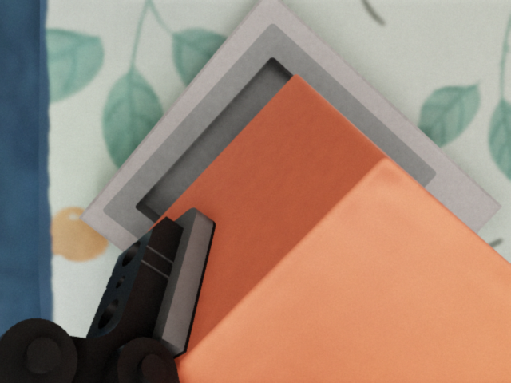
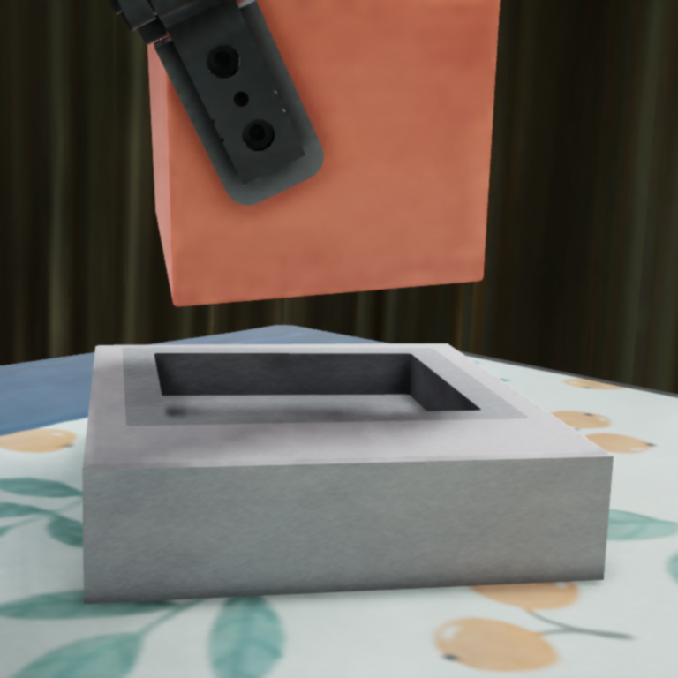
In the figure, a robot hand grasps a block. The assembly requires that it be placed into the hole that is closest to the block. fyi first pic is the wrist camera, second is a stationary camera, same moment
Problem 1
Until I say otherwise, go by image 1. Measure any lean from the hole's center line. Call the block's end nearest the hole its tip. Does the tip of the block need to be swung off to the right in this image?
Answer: Yes.
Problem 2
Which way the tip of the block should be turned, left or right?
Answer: It should be turned to the right.
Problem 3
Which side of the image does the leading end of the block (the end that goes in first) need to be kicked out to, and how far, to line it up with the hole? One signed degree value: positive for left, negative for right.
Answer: -6.9°
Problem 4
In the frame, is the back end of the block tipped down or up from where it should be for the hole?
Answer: down
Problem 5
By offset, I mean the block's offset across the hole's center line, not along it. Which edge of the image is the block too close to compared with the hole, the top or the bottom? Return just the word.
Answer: bottom
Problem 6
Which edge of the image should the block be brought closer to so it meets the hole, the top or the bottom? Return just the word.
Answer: top
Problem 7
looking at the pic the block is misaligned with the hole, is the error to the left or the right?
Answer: to the right
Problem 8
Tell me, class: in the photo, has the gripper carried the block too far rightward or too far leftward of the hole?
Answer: It has carried it too far rightward.
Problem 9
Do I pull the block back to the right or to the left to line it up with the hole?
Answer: left
